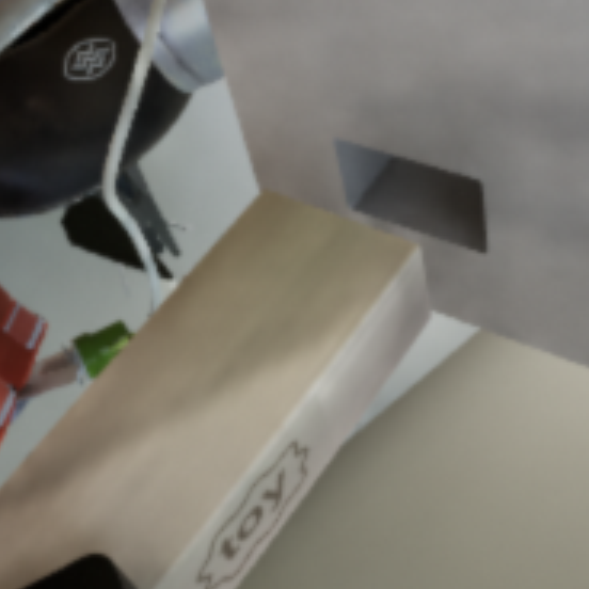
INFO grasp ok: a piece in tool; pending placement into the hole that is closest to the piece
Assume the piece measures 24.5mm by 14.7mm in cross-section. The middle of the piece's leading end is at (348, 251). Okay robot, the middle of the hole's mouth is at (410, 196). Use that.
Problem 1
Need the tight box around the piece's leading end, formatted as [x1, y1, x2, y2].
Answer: [263, 185, 434, 316]
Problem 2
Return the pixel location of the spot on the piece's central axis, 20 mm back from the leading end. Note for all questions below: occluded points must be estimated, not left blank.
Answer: (260, 362)
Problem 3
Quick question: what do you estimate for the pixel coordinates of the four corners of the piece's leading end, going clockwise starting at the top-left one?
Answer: (263, 185), (422, 243), (434, 316), (286, 258)
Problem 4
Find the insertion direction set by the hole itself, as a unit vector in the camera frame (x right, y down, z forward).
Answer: [0.55, -0.65, 0.52]
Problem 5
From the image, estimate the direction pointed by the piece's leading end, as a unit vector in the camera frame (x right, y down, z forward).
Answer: [0.56, -0.66, 0.50]
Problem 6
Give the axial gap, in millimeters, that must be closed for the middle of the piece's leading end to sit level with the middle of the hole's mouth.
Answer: 20 mm
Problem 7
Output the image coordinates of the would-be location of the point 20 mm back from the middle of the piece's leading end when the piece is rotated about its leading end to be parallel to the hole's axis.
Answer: (261, 361)
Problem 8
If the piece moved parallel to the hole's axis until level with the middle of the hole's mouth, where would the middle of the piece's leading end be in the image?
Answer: (421, 157)
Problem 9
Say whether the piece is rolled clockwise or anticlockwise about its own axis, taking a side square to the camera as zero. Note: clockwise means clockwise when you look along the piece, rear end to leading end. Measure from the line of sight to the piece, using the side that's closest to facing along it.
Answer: Anticlockwise
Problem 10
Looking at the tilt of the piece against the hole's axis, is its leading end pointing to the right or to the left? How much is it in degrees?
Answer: 0°
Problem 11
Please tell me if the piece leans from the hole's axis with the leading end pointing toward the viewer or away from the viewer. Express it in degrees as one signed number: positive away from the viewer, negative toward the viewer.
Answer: -2
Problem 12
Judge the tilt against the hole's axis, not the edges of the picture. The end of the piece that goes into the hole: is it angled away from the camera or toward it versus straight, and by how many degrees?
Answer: Toward the camera, 2°
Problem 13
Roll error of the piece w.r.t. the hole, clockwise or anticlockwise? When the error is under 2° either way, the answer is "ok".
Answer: ok
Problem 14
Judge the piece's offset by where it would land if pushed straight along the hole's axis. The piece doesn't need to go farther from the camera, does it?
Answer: Yes, it does.
